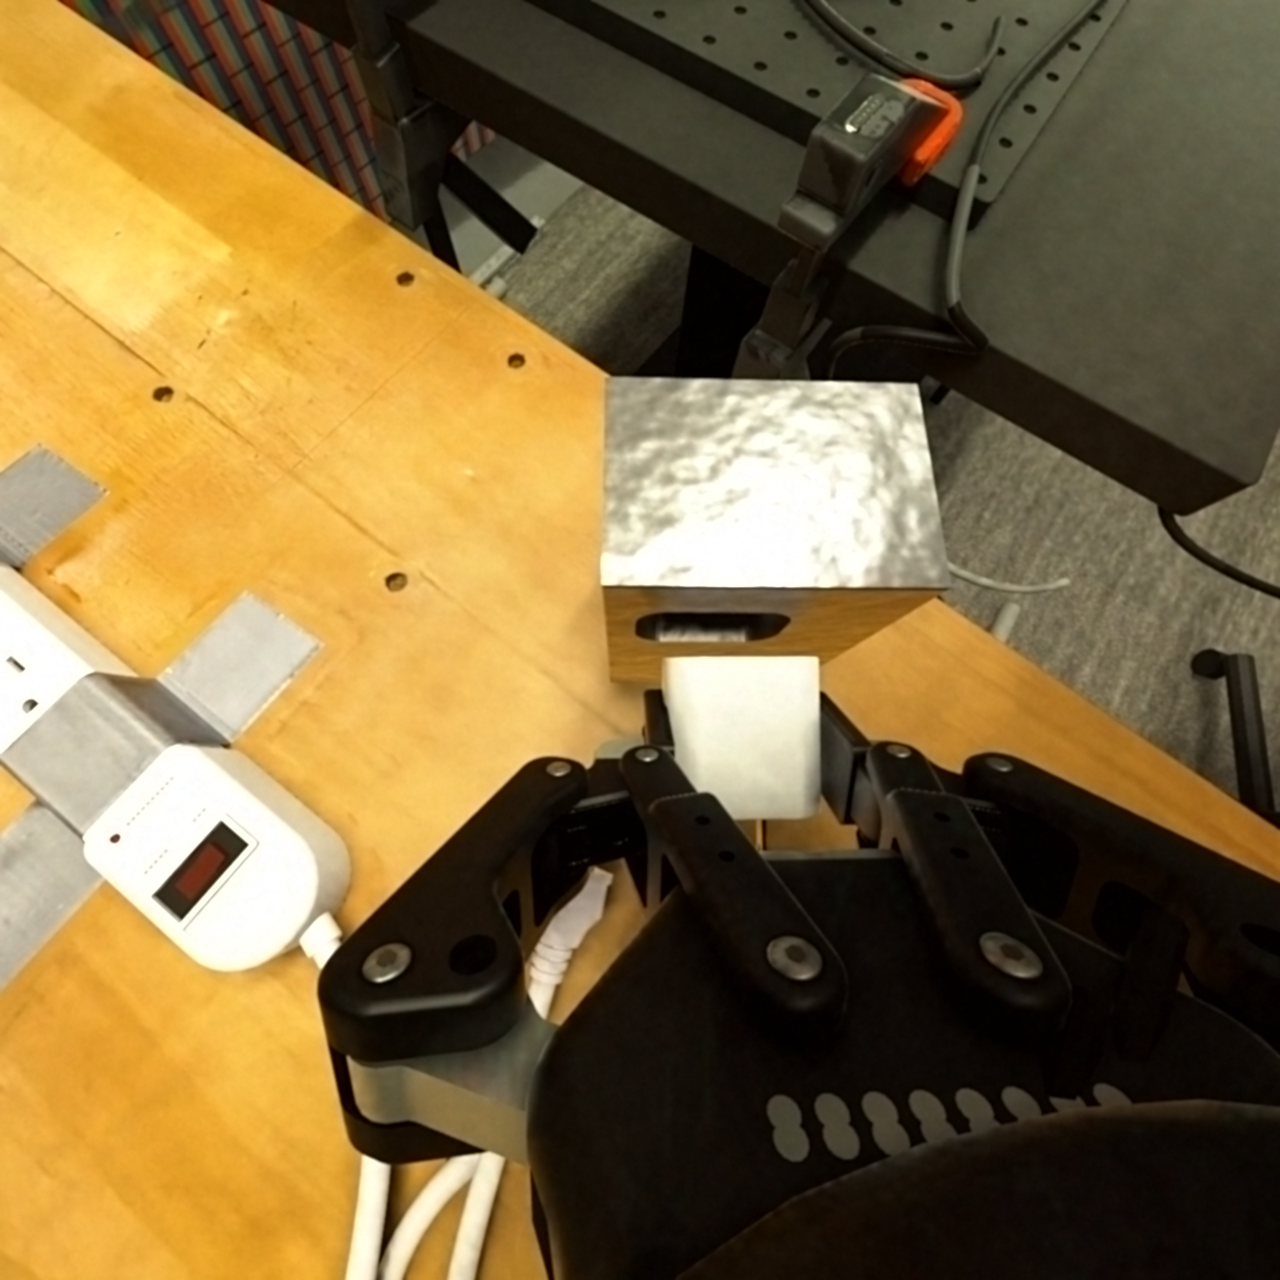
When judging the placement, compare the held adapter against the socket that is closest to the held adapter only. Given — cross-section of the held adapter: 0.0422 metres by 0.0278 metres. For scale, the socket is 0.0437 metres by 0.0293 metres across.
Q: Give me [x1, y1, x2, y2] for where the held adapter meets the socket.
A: [520, 530, 920, 930]
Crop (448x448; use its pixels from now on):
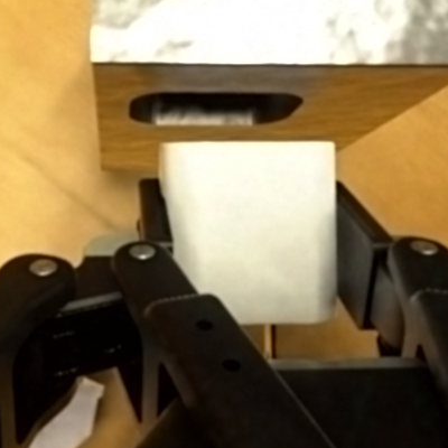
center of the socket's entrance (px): (212, 109)
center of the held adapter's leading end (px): (243, 142)
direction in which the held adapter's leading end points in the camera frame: [0.00, -1.00, 0.04]
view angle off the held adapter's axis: 90 degrees
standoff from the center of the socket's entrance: 9.1 mm
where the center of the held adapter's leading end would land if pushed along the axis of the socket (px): (241, 108)
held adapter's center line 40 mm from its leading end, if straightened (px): (252, 307)
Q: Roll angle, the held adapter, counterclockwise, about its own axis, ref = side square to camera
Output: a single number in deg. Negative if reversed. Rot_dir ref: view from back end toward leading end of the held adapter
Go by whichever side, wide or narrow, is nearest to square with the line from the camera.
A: -11
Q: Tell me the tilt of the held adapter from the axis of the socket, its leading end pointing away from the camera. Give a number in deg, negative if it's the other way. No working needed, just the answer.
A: -13
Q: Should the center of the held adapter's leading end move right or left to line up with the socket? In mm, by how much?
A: left, 7.3 mm
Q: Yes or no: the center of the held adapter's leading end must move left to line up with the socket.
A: yes
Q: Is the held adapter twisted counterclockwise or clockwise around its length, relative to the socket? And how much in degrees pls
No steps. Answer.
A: counterclockwise, 2 degrees
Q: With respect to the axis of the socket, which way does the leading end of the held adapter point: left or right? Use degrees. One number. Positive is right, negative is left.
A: 2
